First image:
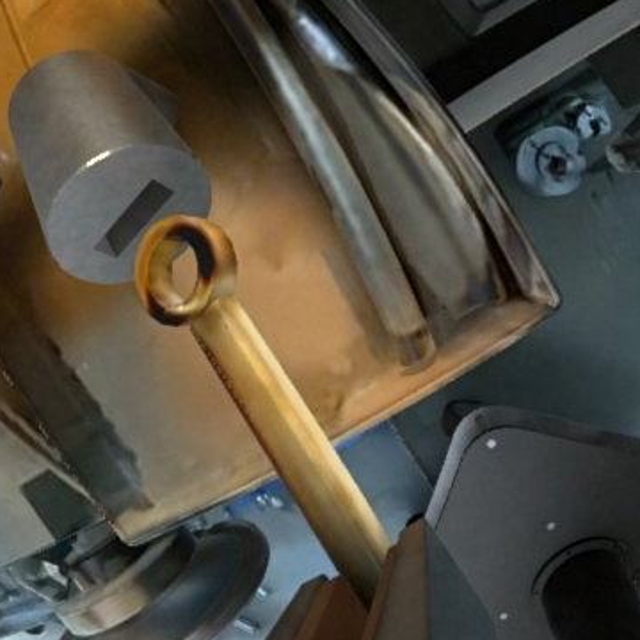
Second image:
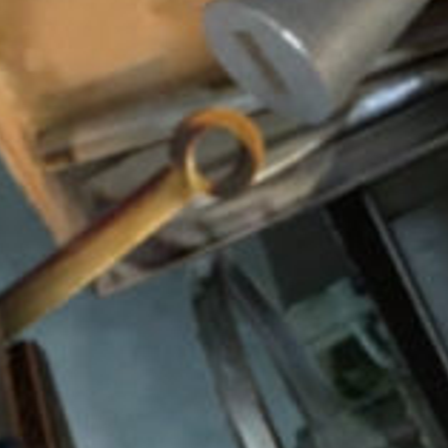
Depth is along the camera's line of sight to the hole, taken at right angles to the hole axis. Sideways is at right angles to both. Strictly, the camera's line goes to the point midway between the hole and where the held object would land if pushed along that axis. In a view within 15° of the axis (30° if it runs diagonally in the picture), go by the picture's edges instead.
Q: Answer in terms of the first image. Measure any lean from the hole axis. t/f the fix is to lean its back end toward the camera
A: true
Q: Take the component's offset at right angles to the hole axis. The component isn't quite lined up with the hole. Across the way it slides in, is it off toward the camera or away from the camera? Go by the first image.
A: toward
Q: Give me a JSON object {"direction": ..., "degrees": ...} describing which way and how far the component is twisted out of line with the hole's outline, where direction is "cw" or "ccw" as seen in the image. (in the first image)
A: {"direction": "ccw", "degrees": 12}
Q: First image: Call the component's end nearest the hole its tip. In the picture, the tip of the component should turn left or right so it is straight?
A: right
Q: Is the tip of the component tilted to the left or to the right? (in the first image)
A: The tip is tilted to the left.
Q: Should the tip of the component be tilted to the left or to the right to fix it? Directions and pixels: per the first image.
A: The tip should be tilted to the right.
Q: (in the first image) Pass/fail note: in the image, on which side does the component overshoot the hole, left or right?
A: Right
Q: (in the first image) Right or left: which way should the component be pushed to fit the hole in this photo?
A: It should be pushed to the left.
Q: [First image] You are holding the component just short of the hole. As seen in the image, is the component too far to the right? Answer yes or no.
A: Yes
